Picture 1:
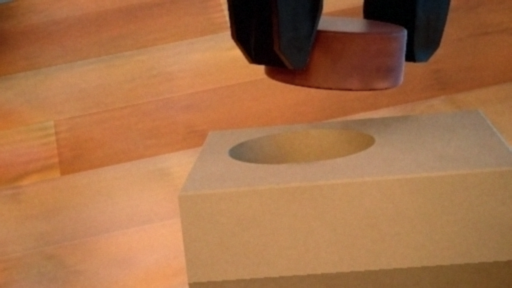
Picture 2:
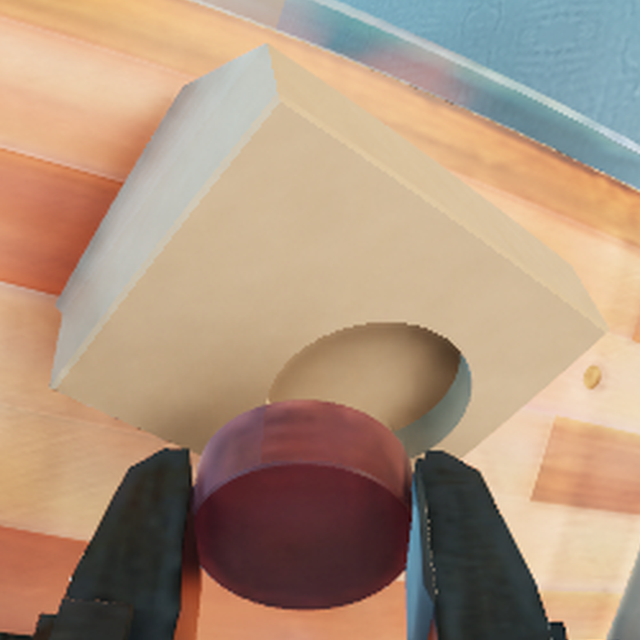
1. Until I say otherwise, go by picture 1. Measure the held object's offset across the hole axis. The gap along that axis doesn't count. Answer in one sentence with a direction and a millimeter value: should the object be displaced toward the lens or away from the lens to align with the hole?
It should be displaced 11 mm toward the lens.
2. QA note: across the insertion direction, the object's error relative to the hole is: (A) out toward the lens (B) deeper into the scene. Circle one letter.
B
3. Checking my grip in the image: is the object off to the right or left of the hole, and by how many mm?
Right, 11 mm
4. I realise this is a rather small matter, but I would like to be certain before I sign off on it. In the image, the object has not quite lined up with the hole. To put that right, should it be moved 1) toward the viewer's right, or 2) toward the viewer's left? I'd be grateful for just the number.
2
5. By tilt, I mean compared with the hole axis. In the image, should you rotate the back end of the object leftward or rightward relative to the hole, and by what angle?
Leftward, 9°
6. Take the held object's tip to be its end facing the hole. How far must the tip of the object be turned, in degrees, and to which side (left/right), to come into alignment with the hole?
9 degrees, right
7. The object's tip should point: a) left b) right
b
